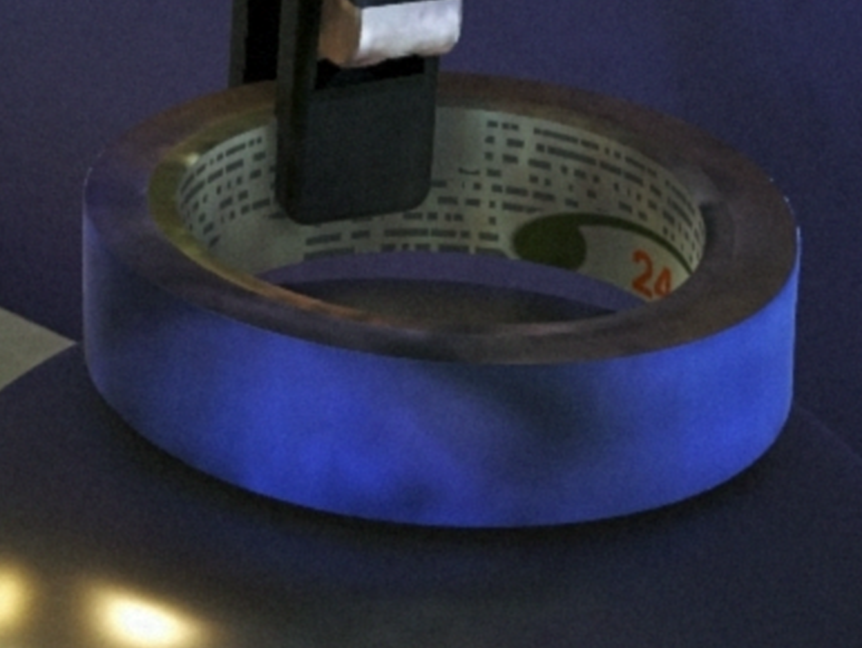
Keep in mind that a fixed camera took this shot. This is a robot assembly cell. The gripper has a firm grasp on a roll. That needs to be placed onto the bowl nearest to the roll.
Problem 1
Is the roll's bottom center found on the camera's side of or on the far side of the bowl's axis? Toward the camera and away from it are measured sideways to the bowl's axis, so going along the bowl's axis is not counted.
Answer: far side
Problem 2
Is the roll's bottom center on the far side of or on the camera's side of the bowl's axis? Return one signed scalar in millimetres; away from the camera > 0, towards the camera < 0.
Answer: 13.4
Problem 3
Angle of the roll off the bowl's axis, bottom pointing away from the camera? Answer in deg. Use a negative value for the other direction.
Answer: 0
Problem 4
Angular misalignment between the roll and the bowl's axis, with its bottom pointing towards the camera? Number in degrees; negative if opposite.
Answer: 0
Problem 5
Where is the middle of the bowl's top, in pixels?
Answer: (426, 414)
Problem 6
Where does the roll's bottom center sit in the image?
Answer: (440, 361)
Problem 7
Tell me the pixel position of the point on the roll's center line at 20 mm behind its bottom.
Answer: (449, 226)
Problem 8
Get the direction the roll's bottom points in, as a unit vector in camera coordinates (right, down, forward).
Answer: [-0.06, 0.91, 0.41]
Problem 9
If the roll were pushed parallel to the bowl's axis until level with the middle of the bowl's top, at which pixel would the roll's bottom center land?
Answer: (440, 371)
